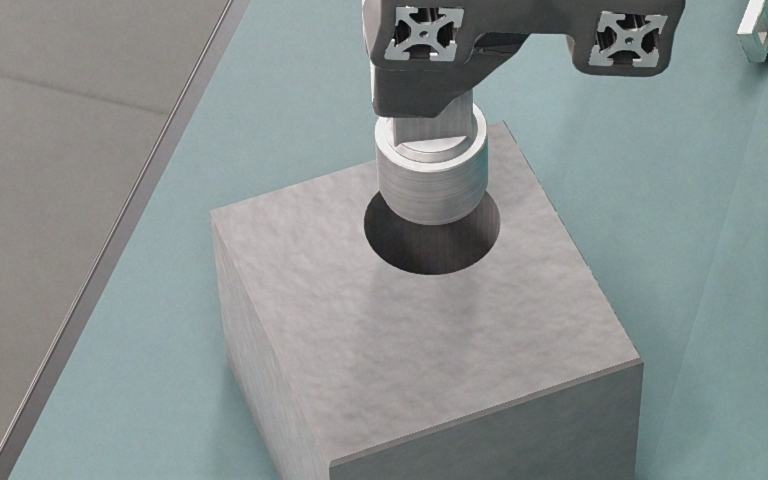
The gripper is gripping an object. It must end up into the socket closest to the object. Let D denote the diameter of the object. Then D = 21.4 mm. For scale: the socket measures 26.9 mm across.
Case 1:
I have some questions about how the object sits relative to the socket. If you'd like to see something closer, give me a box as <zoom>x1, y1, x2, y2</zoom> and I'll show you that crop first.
<zoom>250, 80, 530, 360</zoom>
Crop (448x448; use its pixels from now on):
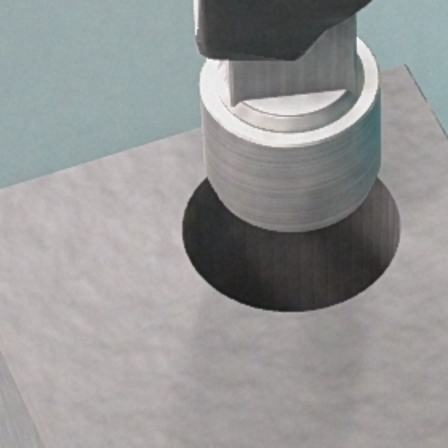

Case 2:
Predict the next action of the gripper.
It's lined up and straight, so guide it straight in.
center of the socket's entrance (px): [291, 227]
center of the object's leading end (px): [293, 172]
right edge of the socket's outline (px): [401, 225]
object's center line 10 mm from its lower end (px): [291, 116]
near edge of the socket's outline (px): [292, 312]
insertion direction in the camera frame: [0.02, 0.64, 0.77]
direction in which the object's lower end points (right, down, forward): [0.04, 0.65, 0.76]
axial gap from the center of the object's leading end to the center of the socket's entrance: 10.5 mm
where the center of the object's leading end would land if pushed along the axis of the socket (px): [294, 229]
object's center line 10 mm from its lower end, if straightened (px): [292, 117]
